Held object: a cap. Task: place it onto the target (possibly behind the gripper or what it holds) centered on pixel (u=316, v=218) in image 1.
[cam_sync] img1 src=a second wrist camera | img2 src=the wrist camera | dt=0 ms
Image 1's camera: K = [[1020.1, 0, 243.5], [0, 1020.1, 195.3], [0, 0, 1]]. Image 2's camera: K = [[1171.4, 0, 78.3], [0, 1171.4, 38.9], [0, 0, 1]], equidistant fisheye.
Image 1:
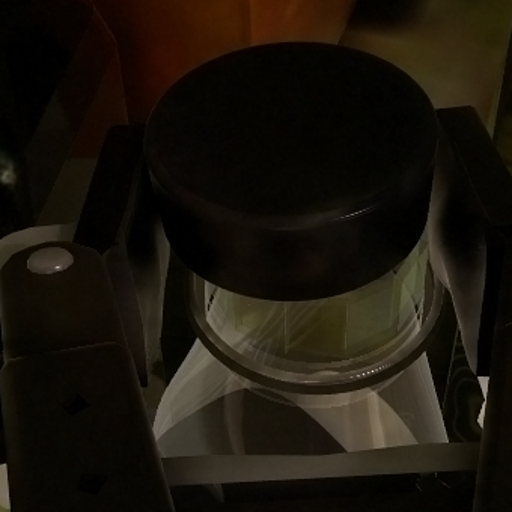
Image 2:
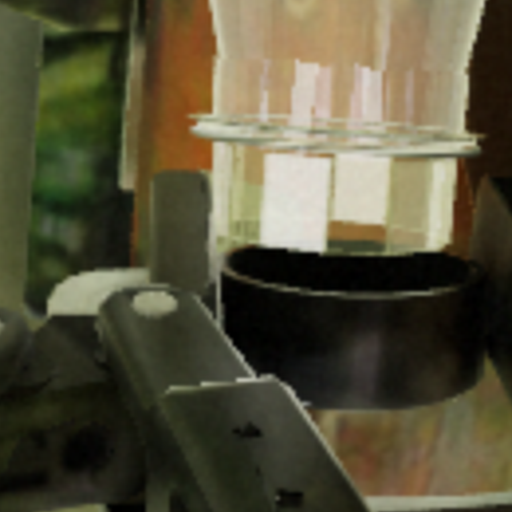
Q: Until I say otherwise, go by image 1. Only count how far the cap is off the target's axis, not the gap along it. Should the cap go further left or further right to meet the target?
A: right
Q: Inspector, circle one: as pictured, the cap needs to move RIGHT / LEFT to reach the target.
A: Right
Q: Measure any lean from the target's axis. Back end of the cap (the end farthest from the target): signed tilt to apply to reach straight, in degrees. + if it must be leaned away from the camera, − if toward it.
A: -3°
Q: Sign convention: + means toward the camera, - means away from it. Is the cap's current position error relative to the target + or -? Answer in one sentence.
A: The error is +.
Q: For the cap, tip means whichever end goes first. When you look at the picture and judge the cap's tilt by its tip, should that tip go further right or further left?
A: The tip should go further left.
